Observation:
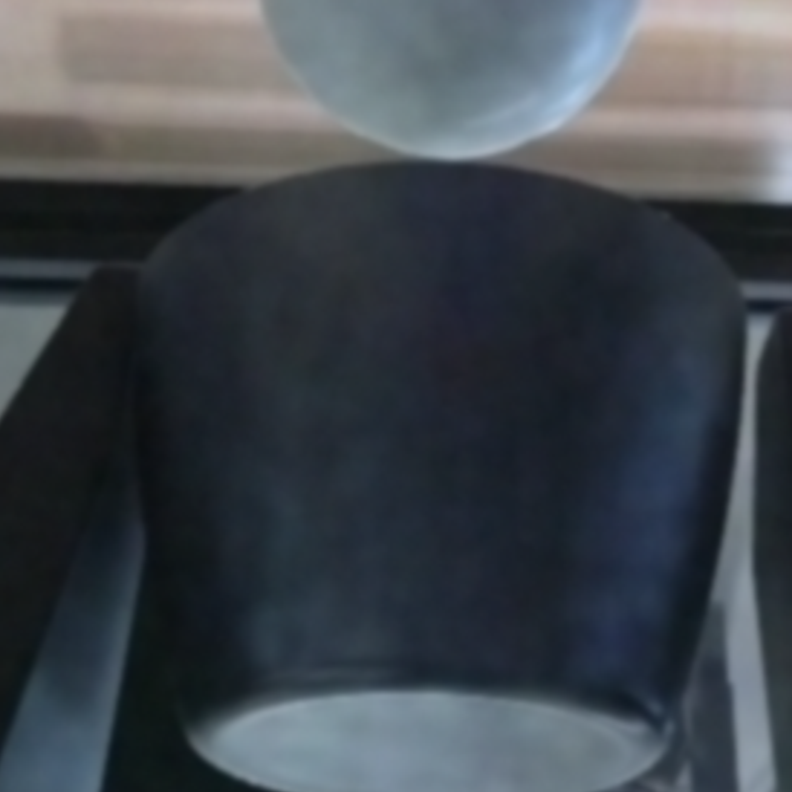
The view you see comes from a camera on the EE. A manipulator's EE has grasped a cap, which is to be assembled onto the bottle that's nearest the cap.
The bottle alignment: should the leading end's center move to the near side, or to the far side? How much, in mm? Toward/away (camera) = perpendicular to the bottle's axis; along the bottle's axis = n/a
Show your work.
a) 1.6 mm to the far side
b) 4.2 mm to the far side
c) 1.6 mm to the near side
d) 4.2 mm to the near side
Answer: Leading end at (441, 330), bottle at (446, 119)
Gap along the axis ≈ 20.6 mm
Pushed straight on, it lands at (449, 107)
Its miss has a component of 11.4 px to the near side
Scale that way ≈ 7.35 px/mm
Offset = 11.4 / 7.35 = 1.6 mm
Answer: a
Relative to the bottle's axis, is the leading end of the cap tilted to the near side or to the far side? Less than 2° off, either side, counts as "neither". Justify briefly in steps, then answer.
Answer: If it were straight, the cap would be seen about 61° from end-on
It's seen about 61° from end-on
Its rear end leans 61 - 61 = 0°
Answer: neither
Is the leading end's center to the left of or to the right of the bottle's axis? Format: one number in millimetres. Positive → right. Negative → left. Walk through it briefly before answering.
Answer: Leading end at (441, 330), bottle at (446, 119)
Gap along the axis ≈ 20.6 mm
Pushed straight on, it lands at (449, 107)
Its miss has a component of 2.0 px right
Scale that way ≈ 12.33 px/mm
Offset = 2.0 / 12.33 = 0.2 mm
Answer: 0.2
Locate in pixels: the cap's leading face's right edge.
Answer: (743, 342)
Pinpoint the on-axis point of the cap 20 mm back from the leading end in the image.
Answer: (430, 589)
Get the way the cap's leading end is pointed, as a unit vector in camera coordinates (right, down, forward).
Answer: [0.02, -0.85, 0.52]
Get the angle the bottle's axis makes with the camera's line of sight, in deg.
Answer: 54°
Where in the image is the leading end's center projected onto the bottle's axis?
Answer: (438, 340)
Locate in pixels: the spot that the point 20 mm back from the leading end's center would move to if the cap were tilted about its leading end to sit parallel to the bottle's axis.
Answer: (432, 588)
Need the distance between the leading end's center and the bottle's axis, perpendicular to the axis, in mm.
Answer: 1.6 mm
